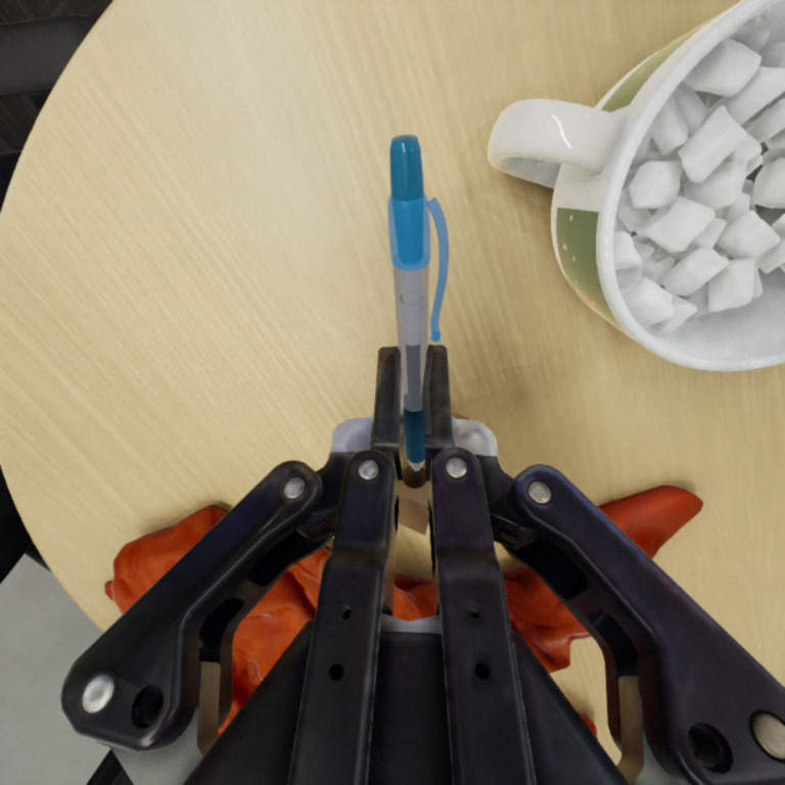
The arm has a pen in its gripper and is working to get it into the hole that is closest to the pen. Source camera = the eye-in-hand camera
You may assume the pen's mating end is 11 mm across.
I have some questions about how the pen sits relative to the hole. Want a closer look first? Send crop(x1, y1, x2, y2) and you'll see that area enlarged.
crop(360, 410, 470, 520)
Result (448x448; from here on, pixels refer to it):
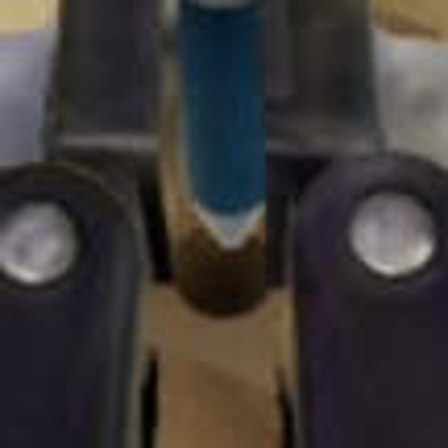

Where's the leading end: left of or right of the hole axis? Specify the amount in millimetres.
Right, 0.5 mm

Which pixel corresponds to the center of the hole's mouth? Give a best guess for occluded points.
(222,270)

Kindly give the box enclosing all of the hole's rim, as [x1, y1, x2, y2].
[170, 223, 274, 318]

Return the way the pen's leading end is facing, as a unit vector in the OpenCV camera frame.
[0.06, 0.64, 0.77]

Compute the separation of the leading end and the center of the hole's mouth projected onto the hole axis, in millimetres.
7.2 mm

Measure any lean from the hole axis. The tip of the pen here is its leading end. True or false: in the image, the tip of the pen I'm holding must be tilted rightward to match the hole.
False

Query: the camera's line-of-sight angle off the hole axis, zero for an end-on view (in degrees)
28°

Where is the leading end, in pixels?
(231,242)

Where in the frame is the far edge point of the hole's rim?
(230,224)

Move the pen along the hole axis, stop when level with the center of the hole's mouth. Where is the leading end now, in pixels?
(226,271)

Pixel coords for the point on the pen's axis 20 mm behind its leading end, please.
(228,153)

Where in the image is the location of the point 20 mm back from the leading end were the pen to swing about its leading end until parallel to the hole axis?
(246,153)

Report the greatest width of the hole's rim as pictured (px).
105 px

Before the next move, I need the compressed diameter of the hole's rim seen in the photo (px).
94 px

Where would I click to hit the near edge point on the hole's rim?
(214,317)
